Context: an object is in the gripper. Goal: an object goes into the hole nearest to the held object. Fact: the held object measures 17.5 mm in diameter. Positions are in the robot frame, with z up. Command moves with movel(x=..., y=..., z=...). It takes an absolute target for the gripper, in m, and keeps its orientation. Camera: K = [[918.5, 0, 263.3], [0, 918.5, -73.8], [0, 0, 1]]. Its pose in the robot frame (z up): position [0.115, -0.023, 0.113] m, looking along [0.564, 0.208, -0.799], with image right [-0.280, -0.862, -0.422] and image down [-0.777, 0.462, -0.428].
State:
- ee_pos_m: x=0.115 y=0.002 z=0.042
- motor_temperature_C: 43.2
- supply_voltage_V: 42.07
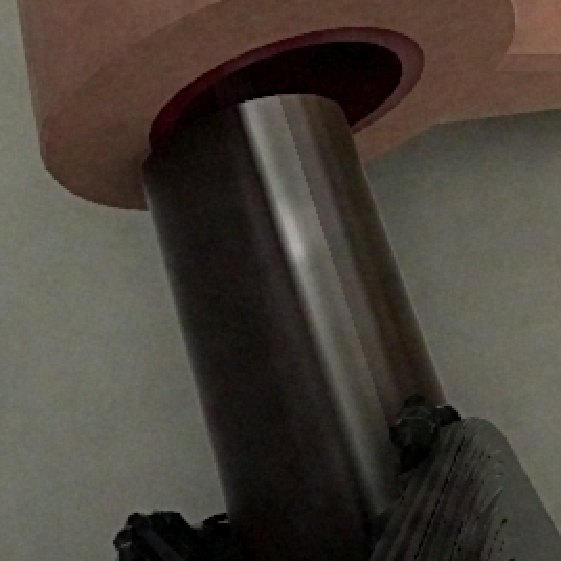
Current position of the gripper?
x=0.115 y=0.002 z=0.042
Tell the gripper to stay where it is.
movel(x=0.115, y=0.002, z=0.042)
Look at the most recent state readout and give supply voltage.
42.07 V
